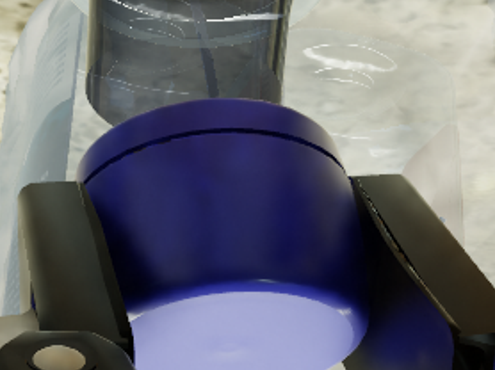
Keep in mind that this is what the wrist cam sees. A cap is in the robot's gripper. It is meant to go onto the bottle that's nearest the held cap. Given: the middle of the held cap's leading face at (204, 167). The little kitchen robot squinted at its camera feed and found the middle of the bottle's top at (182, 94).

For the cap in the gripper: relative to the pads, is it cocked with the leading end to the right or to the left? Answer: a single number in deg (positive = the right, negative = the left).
0.9
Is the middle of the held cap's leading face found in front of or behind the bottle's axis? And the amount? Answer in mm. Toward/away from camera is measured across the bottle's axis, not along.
in front, 0.4 mm
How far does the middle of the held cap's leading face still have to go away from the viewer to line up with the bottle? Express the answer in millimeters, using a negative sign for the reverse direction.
0.4
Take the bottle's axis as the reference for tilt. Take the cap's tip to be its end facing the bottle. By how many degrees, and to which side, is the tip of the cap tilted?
9.1° to the left
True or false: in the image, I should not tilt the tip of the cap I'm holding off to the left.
True
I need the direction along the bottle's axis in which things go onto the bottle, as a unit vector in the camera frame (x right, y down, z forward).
[0.15, -0.83, 0.54]
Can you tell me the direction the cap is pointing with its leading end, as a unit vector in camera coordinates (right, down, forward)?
[0.00, -0.81, 0.58]
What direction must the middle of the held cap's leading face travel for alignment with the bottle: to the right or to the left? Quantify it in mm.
left, 2.9 mm
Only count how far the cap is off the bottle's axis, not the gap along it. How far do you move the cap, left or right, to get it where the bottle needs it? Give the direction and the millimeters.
2.9 mm left
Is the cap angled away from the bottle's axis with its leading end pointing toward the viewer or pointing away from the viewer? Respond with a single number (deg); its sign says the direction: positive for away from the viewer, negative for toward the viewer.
1.3
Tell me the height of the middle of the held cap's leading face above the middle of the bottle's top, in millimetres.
9.8 mm
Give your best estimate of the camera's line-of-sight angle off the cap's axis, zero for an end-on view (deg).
58.8 degrees
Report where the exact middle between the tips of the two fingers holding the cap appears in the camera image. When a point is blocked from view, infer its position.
(206, 257)
